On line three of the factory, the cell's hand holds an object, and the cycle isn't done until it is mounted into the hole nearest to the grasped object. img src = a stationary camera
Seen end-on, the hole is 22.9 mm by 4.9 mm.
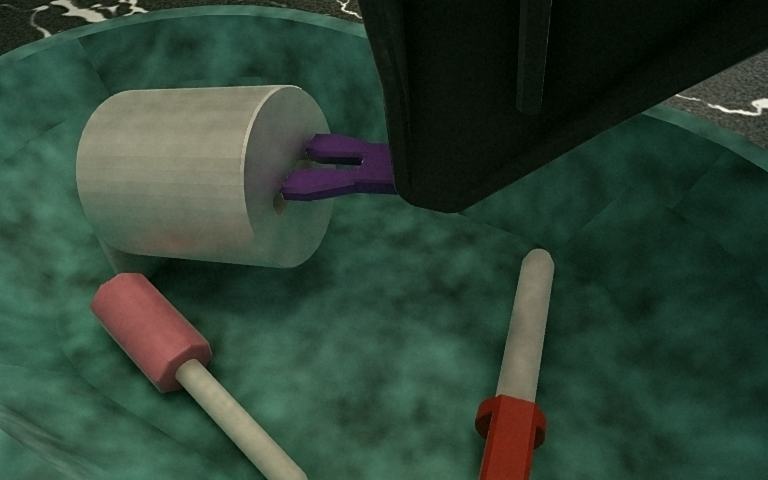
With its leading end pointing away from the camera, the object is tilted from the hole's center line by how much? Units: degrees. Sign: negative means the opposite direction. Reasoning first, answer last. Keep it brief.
If it were straight, the object would be seen about 60° from end-on
It's seen about 61° from end-on
Its tail end leans 61 - 60 = 1° away from the camera, so its leading end points toward the camera
Answer: -1
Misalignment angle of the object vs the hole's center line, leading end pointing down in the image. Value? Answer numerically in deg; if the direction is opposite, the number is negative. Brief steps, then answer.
Leading end at (298, 165)
20 mm back along its center line: (377, 168)
If it were straight, that would be at (377, 167)
The difference has a component of 0.5 px down in the image
At about 4.53 px/mm, that's 0.5 / 4.53 = 0.1 mm
Its tail end leans asin(0.1 / 20) = 0° that way
Answer: 0
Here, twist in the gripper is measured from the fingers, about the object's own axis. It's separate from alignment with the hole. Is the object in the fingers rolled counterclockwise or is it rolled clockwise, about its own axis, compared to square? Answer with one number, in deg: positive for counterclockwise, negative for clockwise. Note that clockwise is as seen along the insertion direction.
1
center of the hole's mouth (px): (295, 178)
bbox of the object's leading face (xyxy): [278, 134, 316, 200]
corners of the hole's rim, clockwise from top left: (312, 141), (317, 157), (278, 218), (271, 201)
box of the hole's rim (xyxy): [271, 141, 317, 218]
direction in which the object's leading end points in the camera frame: [-0.93, -0.07, 0.35]
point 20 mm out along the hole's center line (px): (374, 180)
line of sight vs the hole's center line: 60°
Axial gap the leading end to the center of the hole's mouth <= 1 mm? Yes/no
yes
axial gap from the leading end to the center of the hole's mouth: 0.5 mm
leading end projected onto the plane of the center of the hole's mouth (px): (296, 165)
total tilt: 1°
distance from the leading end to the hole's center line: 2.9 mm
